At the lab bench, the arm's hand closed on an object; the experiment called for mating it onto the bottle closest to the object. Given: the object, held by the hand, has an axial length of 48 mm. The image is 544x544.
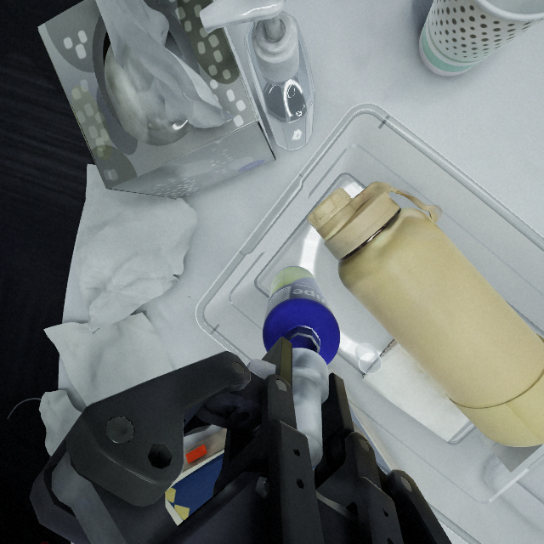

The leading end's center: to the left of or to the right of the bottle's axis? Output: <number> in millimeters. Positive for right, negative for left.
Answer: +0.5
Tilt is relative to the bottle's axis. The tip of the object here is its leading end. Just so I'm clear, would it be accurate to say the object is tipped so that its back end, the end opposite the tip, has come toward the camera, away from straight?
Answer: No
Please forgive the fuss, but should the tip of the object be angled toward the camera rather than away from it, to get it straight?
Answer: No
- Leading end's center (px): [300, 370]
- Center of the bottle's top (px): [300, 350]
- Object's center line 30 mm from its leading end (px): [296, 415]
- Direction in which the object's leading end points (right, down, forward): [0.14, -0.36, 0.92]
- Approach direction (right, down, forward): [0.11, -0.16, 0.98]
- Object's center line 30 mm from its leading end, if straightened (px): [299, 402]
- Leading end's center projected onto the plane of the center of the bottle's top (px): [301, 350]
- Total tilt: 12°
